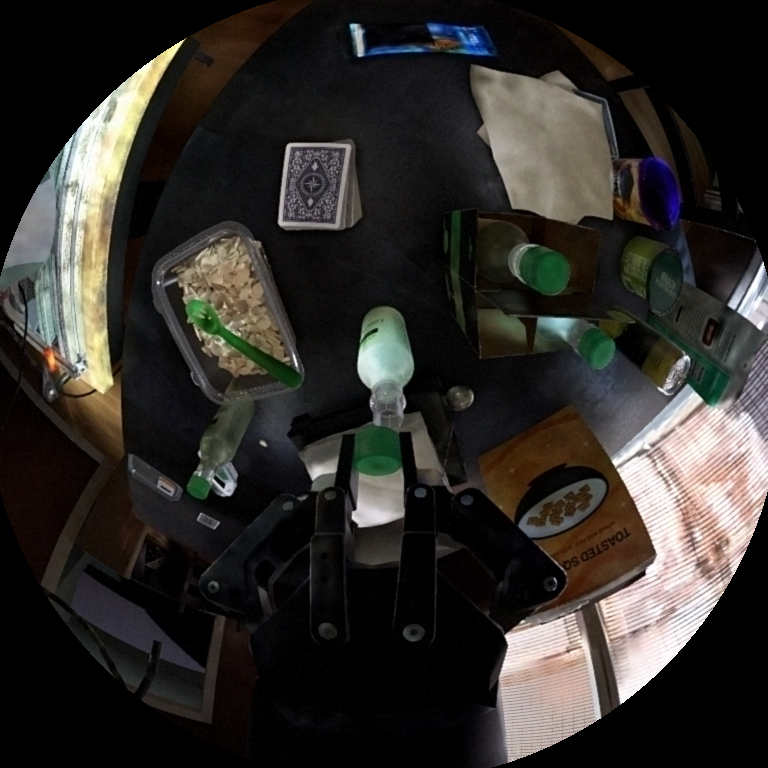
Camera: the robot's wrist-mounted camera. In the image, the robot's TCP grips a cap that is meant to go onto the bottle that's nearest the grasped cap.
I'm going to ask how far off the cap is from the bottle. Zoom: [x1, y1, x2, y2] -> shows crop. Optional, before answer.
[290, 370, 450, 530]
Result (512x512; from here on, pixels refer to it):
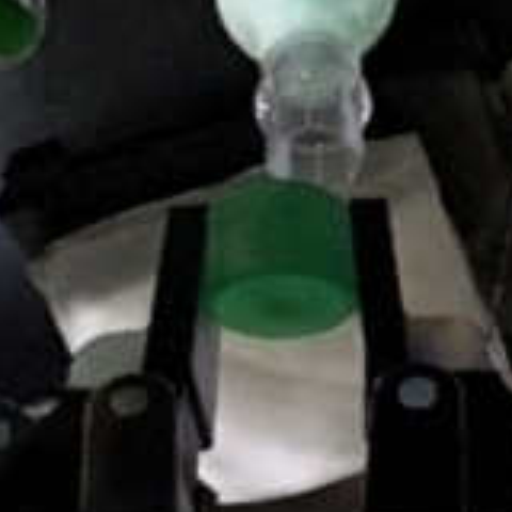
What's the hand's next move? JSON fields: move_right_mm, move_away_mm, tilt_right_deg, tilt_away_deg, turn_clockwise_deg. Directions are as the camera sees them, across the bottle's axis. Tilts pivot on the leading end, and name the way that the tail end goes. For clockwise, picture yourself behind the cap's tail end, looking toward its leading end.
{"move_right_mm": 6.9, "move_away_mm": 12.9, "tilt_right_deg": 0, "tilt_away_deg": -10, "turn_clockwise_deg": 0}
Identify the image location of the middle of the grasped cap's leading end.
x=279, y=216
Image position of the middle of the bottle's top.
x=315, y=161
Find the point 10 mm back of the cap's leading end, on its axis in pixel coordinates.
x=280, y=266
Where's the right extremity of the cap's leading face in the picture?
x=352, y=214
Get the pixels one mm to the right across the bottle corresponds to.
4.9
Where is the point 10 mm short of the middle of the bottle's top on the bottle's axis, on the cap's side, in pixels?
x=316, y=195
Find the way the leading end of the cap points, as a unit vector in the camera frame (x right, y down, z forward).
[-0.03, -0.71, 0.71]
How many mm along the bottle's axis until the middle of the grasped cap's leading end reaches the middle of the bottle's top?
28 mm
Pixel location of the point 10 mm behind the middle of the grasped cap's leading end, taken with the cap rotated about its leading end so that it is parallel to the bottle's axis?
x=279, y=260
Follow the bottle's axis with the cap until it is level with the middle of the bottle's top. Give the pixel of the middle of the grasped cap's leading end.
x=279, y=113
